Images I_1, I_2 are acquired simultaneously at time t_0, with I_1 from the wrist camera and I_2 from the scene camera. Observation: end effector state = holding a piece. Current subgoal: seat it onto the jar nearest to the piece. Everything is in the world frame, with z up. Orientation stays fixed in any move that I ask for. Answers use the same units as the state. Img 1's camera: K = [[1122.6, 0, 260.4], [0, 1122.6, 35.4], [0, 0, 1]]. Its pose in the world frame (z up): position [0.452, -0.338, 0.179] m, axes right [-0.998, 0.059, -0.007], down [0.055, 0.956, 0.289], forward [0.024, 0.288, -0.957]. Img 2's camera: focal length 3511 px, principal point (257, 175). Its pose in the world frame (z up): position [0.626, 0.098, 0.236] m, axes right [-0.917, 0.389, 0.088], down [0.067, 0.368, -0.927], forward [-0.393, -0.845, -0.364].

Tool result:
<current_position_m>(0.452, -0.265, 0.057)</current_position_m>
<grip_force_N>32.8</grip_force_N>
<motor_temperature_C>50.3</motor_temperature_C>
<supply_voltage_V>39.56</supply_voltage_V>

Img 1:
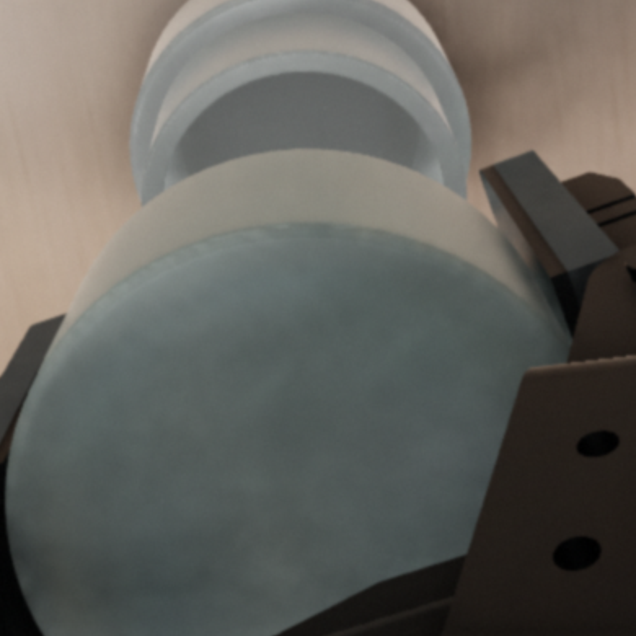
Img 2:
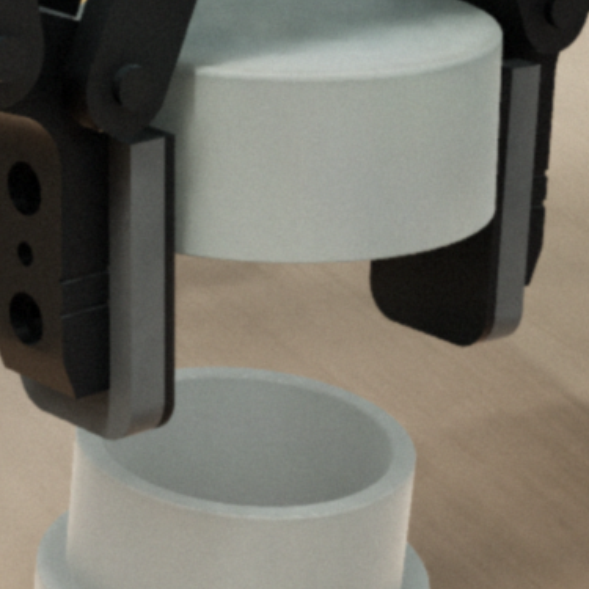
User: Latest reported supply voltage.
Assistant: 39.56 V
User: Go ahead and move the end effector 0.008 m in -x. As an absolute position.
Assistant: (0.444, -0.265, 0.057)
